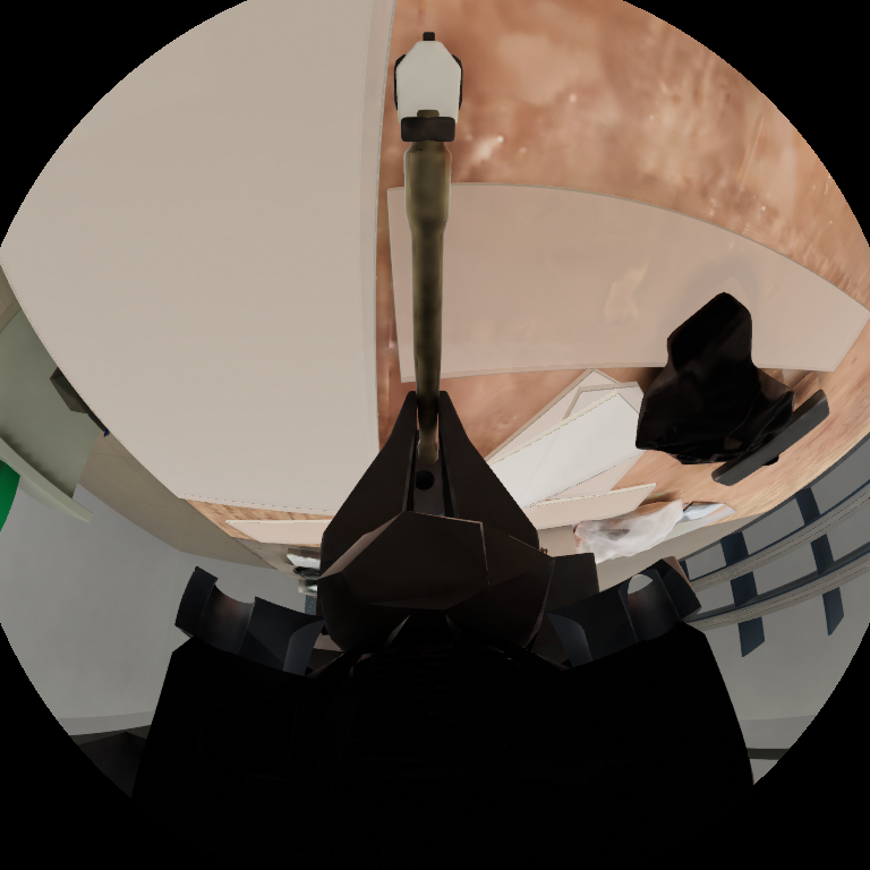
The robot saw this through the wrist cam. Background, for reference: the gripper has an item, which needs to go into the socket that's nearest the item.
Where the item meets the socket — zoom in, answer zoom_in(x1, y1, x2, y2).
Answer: zoom_in(360, 410, 480, 530)
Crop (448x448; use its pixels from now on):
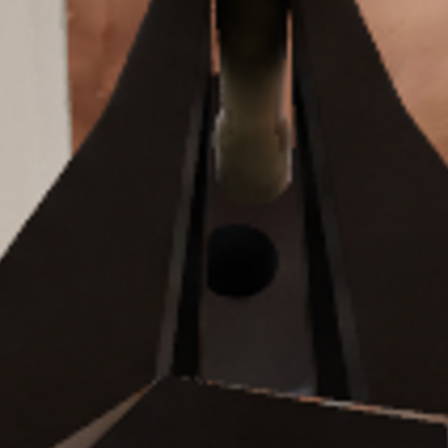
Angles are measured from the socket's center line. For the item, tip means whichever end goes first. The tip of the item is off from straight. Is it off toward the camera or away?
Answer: toward
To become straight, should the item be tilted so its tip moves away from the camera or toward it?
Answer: It should be tilted so its tip moves away from the camera.
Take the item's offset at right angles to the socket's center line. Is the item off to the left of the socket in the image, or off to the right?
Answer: It's off to the right.
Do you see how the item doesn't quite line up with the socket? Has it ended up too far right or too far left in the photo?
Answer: It's ended up too far right.
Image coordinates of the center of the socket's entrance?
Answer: (236, 260)
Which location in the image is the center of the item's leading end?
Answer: (253, 176)
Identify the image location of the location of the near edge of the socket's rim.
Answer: (236, 298)
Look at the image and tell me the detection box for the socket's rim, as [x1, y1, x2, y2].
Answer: [195, 224, 278, 298]
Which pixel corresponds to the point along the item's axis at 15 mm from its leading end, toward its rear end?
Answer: (253, 108)
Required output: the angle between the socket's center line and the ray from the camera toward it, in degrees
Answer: 27
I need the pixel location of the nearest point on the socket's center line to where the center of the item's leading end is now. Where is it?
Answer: (236, 193)
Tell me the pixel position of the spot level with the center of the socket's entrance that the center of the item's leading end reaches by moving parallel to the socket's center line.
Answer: (252, 245)
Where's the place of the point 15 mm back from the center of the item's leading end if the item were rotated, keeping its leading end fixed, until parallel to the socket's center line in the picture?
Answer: (254, 114)
